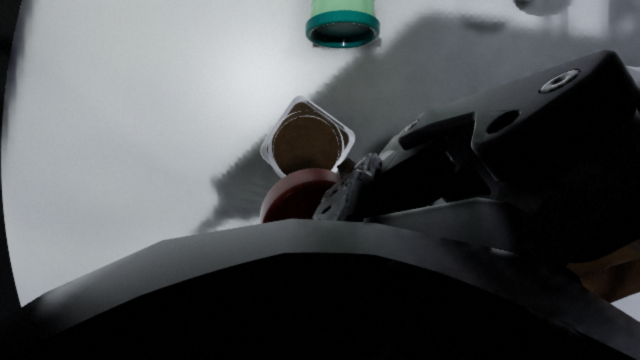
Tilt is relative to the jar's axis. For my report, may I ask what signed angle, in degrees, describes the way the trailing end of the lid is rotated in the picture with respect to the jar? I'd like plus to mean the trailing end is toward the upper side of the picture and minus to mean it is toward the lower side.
-10°
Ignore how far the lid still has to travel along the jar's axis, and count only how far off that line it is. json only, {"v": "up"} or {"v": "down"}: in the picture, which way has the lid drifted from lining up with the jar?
{"v": "down"}
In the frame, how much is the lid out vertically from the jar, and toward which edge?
26.0 mm, toward the bottom edge
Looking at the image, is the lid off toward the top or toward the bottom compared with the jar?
It's off toward the bottom of the image.
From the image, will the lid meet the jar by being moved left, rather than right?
Yes
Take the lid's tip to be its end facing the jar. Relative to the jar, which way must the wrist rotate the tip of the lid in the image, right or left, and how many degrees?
Right, 10 degrees
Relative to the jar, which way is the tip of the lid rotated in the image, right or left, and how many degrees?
Left, 10 degrees
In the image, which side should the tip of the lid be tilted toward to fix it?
Right
